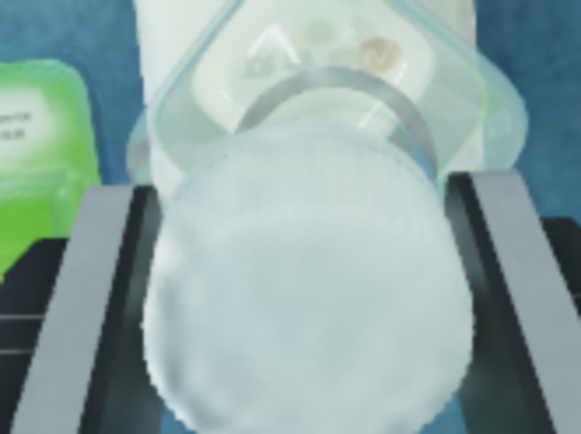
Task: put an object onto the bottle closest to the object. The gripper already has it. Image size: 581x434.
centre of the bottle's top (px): (332, 172)
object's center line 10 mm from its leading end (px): (307, 301)
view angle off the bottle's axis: 14°
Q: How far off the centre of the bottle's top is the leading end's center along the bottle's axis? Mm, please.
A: Can't tell exactly from nearly end-on: about 32 to 46 mm. A look from the side would help.
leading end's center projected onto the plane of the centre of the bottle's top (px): (300, 172)
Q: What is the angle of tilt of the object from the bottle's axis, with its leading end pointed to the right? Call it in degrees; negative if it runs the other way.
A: -1
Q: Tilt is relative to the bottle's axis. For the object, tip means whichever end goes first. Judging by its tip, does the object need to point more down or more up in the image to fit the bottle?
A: down
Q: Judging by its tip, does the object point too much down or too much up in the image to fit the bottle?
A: up
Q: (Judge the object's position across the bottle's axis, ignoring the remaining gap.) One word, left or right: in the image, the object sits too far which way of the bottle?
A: left
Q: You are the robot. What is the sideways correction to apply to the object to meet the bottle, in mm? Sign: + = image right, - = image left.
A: +5 mm
